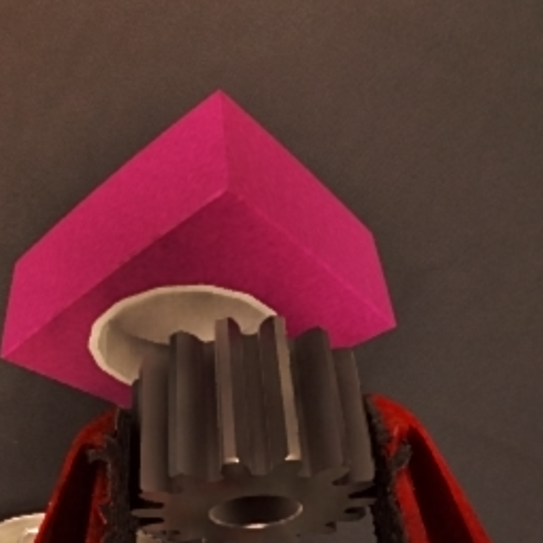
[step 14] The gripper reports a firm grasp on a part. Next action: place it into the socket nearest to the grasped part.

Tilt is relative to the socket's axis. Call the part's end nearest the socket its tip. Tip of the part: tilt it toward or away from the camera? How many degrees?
Toward, 4°
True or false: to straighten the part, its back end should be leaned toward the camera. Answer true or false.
false
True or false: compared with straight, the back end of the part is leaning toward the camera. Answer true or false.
true
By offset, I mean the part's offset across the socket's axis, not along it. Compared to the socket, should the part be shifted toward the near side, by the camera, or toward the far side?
Toward the far side, 29.5 mm.
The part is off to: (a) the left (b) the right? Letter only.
b
